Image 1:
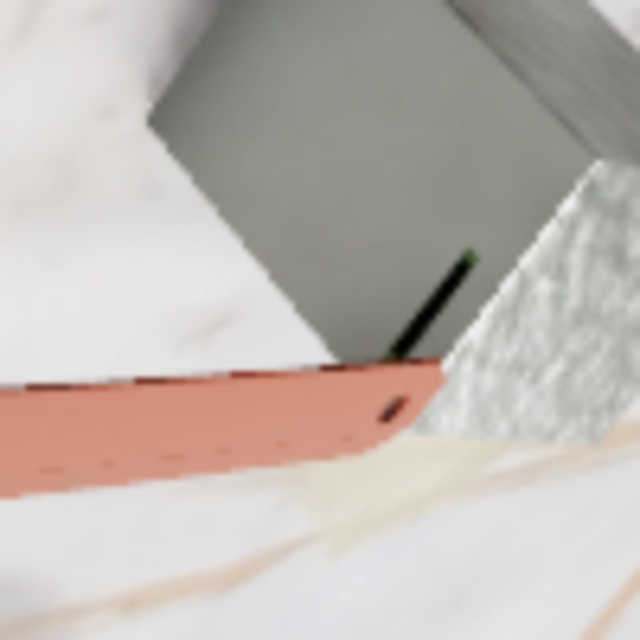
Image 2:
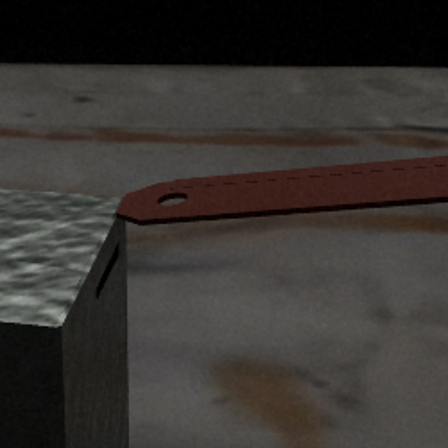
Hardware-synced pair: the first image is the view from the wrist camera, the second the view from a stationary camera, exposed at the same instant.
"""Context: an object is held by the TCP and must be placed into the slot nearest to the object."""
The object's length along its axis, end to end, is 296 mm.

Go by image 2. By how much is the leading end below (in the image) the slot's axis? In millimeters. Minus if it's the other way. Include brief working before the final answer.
Leading end at (121, 205), slot at (107, 271)
Gap along the axis ≈ 0.5 mm
Pushed straight in, it lands at (117, 205)
Its miss has a component of 66.2 px toward the top of the picture
Scale that way ≈ 7.59 px/mm
Offset = 66.2 / 7.59 = 8.7 mm
So: -8.7

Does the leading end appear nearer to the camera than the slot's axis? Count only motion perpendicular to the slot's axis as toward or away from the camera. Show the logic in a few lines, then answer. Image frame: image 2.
Image 2: leading end at (121, 205), slot at (107, 271)
Image 1: leading end at (426, 402), slot at (429, 312)
Let g be the gap along the axis, d the offset away from image 2's camera, and s the offset downward in image 2
s ≈ -8.7 mm
In image 2 it looks 1.0 mm out along the axis: 0.98 g + 0.2 d = 1.0
In image 1 it looks -0.9 mm out along the axis: 0.61 g + 0.7 d + 0.37 s = -0.9
Solving: g = 0.4 mm, d = 2.9 mm
So: no

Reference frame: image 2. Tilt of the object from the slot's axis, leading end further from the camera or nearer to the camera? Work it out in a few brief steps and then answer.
If it were straight, the object would be seen about 79° from end-on
It's seen about 74° from end-on
Its tail end leans 79 - 74 = 5° nearer to the camera, so its leading end points further from the camera
So: further
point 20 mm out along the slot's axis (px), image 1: (301, 295)
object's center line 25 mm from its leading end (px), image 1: (292, 416)
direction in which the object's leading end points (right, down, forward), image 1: [0.63, 0.12, 0.77]
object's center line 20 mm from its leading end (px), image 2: (272, 193)
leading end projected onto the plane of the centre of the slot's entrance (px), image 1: (429, 402)
